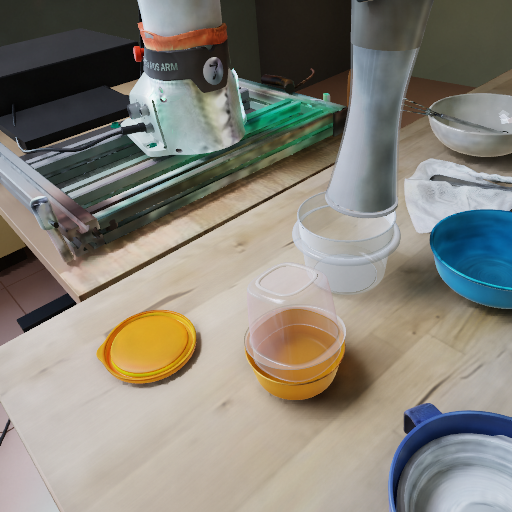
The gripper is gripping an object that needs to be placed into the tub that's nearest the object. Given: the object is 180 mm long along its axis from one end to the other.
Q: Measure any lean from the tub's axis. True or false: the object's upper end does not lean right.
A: false

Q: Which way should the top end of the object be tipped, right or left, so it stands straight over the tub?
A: It should be tipped left.

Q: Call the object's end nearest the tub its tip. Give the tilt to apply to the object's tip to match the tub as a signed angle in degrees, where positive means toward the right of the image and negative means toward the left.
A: +5°

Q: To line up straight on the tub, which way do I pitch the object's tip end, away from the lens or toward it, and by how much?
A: Away from the lens, 2°

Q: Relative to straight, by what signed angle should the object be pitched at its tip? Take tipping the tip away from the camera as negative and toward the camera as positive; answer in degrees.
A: -2°

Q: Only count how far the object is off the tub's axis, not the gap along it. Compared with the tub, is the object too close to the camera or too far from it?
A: Too far

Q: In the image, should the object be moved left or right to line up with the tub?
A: Left

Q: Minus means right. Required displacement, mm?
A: 12 mm
